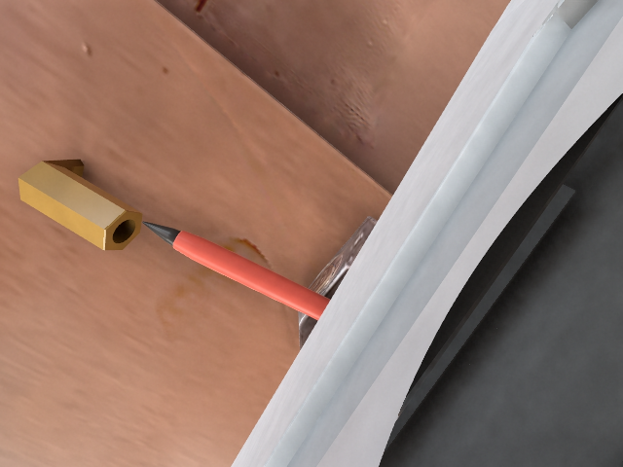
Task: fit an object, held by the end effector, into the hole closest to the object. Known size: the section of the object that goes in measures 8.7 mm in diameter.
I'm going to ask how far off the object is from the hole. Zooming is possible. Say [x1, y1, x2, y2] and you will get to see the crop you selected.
[90, 160, 240, 310]
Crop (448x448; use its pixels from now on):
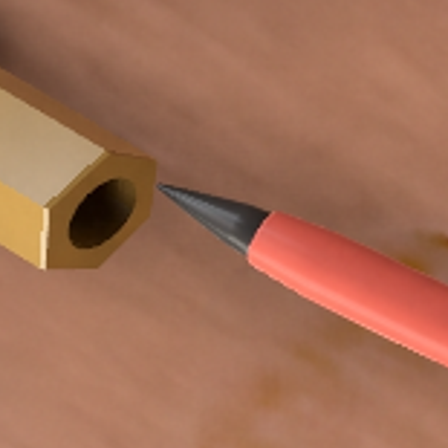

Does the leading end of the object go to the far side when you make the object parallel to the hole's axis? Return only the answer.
yes

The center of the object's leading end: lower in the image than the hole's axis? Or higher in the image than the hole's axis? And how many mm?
6.0 mm higher

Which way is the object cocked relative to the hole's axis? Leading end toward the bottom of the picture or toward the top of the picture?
down
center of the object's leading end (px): (157, 185)
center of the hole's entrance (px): (103, 213)
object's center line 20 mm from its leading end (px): (311, 259)
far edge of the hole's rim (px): (124, 224)
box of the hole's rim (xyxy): [68, 177, 136, 249]
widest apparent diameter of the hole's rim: 87 px
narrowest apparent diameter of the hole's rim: 48 px
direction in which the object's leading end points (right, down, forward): [-0.88, -0.45, -0.11]
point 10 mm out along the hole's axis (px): (172, 254)
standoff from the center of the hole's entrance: 2.9 mm
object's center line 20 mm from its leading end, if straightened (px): (295, 266)
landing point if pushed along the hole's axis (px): (138, 173)
